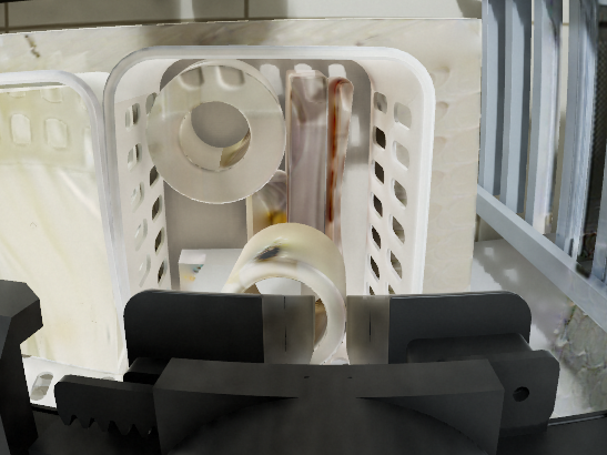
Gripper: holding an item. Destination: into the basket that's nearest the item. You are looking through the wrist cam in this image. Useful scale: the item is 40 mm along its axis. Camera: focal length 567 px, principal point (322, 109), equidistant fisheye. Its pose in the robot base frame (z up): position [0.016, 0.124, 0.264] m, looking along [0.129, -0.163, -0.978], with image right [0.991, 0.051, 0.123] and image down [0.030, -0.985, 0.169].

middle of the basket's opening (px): (271, 259)
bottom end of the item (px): (291, 274)
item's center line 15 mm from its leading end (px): (287, 289)
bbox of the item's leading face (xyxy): [237, 222, 345, 322]
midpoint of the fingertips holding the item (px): (333, 307)
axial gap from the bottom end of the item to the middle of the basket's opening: 10.8 mm
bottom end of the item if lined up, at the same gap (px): (272, 271)
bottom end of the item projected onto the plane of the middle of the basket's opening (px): (289, 262)
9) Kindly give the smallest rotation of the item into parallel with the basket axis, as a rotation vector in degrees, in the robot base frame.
[5, 9, 0]
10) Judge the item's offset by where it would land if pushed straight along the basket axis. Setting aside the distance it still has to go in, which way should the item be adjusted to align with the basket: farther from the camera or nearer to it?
Nearer
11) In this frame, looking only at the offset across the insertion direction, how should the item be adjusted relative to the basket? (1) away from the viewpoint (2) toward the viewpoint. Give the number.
2
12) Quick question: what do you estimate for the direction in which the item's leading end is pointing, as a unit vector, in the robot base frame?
[0.15, -0.09, -0.98]
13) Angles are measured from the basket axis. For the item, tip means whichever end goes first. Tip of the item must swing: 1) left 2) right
1
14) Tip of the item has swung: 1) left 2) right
2
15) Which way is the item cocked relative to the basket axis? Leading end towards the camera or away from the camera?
away
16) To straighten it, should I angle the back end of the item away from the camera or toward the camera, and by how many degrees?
Away from the camera, 6 degrees
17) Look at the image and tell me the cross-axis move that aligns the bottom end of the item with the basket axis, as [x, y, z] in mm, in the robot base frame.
[-6.8, 1.1, 0.0]
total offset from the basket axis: 6.9 mm
